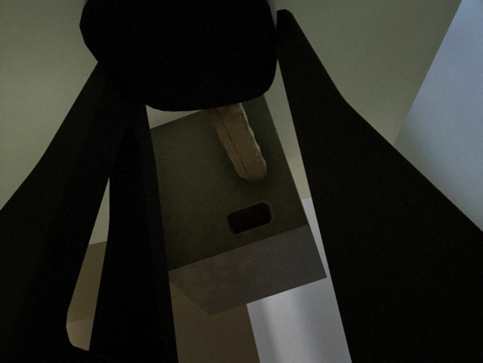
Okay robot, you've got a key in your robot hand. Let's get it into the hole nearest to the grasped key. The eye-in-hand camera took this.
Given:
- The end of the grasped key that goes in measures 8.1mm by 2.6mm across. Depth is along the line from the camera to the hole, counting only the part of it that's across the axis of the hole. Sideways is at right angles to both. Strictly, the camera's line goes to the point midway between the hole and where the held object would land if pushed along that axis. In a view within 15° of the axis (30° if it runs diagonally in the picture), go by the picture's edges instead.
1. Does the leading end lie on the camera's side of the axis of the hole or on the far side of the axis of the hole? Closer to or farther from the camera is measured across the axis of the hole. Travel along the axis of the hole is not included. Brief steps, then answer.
Leading end at (256, 179), hole at (248, 218)
Gap along the axis ≈ 1.8 mm
Pushed straight in, it lands at (257, 182)
Its miss has a component of 28.2 px away from the camera
Scale that way ≈ 3.31 px/mm
Offset = 28.2 / 3.31 = 8.5 mm
Answer: far side
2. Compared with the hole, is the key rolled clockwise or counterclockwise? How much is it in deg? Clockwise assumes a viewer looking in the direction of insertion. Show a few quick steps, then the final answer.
Across its leading end, its midline runs from (248, 180) to (264, 178)
Matched to the hole, that would run from (248, 181) to (264, 176)
So it's rolled about 14° clockwise
Answer: 14 degrees clockwise
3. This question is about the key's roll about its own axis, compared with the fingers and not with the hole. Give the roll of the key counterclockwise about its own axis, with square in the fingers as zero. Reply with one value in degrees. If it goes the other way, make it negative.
-6
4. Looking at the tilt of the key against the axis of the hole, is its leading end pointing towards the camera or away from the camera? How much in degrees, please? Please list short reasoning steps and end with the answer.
Leading end at (256, 179)
50 mm back along its center line: (200, 56)
If it were straight, that would be at (202, 63)
The difference has a component of 7.2 px away from the camera
At about 3.92 px/mm, that's 7.2 / 3.92 = 1.8 mm
Its tail end leans asin(1.8 / 50) = 2° that way, so its leading end points towards the camera
Answer: 2 degrees towards
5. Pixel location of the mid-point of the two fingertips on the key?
(202, 50)
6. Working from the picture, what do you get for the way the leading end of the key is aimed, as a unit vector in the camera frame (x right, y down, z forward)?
[0.24, 0.47, 0.85]
